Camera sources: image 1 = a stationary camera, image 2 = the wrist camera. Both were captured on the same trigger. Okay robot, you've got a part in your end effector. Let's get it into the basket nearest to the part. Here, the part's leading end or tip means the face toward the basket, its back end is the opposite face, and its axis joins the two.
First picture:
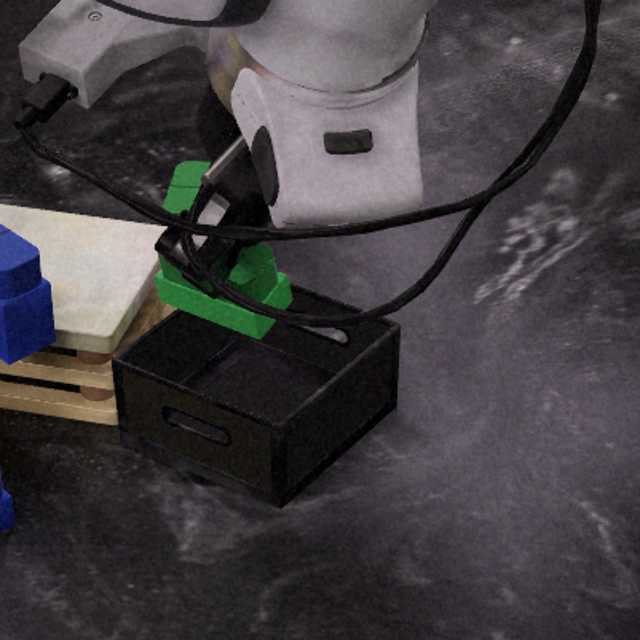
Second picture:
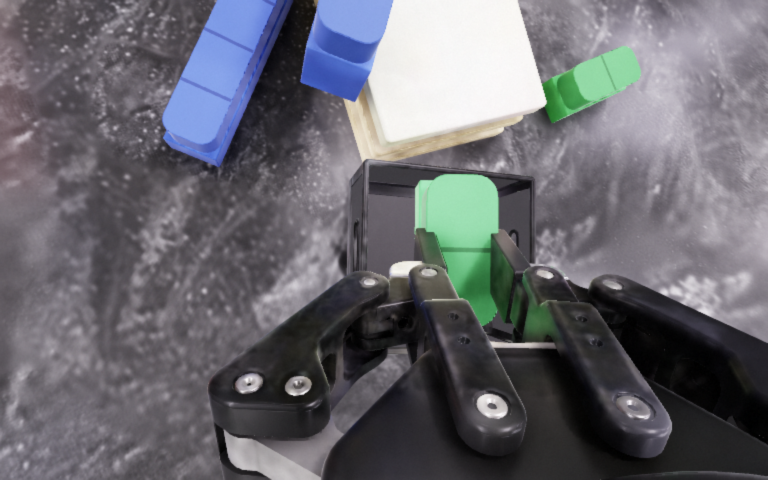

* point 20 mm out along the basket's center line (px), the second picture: (470, 259)
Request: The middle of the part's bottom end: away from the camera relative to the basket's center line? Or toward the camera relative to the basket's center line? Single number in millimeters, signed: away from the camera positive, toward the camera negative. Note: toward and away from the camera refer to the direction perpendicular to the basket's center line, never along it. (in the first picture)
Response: -15.3
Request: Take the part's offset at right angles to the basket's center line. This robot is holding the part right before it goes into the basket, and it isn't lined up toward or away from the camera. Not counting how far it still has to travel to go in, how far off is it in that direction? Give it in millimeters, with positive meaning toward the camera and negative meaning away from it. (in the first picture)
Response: +15.3 mm
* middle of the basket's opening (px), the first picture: (257, 341)
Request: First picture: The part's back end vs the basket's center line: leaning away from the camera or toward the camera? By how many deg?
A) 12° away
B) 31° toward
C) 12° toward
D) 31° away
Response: C
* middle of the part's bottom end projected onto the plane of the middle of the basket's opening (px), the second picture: (419, 253)
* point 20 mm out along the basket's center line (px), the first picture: (256, 309)
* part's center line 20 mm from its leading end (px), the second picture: (454, 250)
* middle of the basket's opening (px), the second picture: (454, 259)
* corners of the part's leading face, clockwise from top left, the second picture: (415, 187), (478, 188), (477, 317), (413, 316)
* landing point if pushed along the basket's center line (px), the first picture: (229, 359)
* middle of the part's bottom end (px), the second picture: (446, 251)
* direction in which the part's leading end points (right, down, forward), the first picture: [0.14, 0.69, 0.71]
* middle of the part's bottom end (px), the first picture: (226, 300)
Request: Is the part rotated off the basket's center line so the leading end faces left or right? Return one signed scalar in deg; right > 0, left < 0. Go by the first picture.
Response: +8
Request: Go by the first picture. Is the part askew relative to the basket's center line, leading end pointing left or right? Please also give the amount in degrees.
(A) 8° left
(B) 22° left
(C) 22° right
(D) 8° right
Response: D
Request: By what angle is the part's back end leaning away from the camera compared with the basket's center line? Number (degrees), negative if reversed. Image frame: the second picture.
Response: -14
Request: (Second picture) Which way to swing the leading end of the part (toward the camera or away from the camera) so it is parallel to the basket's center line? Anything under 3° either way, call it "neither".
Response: toward
